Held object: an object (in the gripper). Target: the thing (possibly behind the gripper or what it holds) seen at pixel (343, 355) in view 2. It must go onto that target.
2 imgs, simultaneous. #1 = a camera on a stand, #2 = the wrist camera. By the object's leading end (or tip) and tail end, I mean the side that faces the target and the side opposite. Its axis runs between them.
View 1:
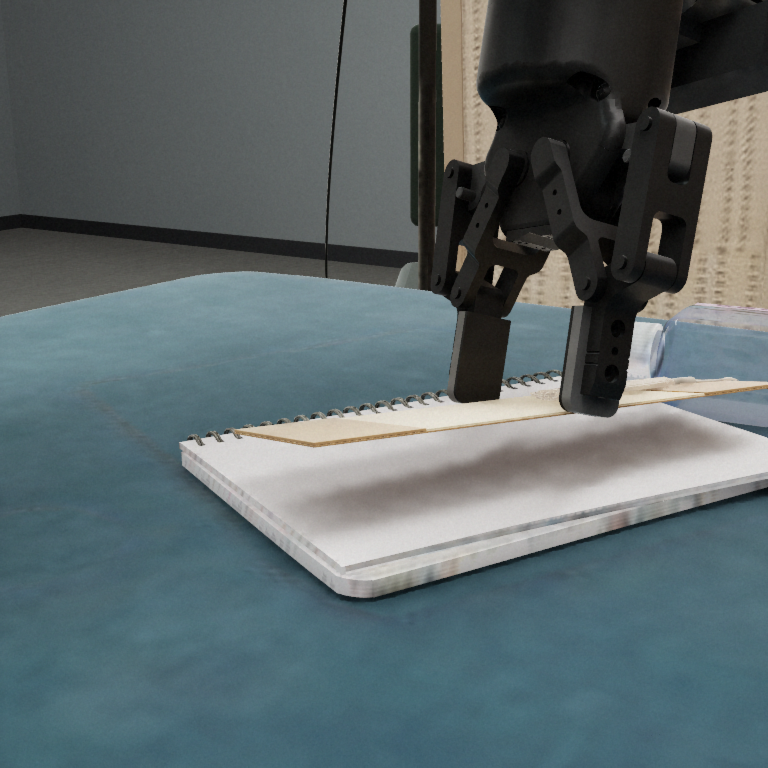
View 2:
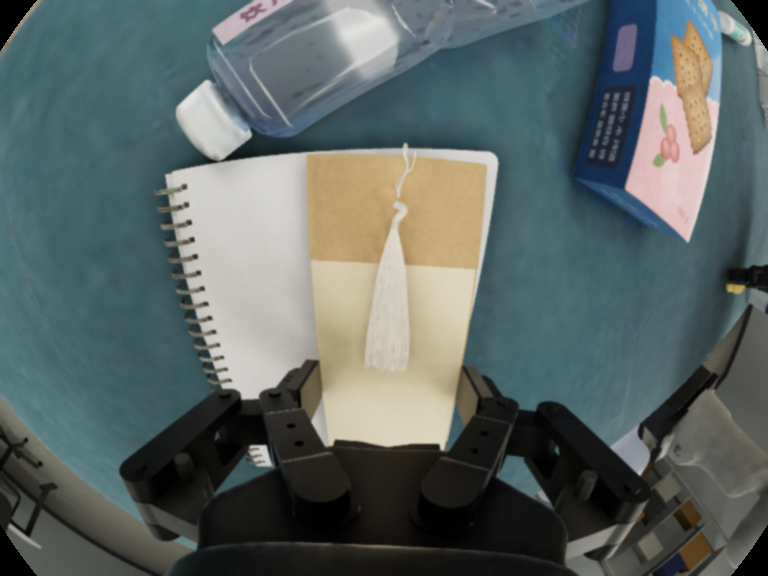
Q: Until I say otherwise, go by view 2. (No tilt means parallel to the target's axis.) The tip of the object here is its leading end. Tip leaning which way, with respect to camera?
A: Away from the camera.
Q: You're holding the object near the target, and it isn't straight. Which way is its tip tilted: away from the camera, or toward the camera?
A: away
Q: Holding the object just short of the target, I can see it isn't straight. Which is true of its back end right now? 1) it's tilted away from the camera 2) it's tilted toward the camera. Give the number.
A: 2
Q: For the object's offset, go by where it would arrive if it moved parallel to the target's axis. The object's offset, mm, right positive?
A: 21.3 mm
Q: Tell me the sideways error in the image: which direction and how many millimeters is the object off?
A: Right, 21.3 mm
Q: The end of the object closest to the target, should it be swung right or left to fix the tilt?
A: It should be swung left.
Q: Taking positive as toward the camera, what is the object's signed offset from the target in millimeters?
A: -2.6 mm
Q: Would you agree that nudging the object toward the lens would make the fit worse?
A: No
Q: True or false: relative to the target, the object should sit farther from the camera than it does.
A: False
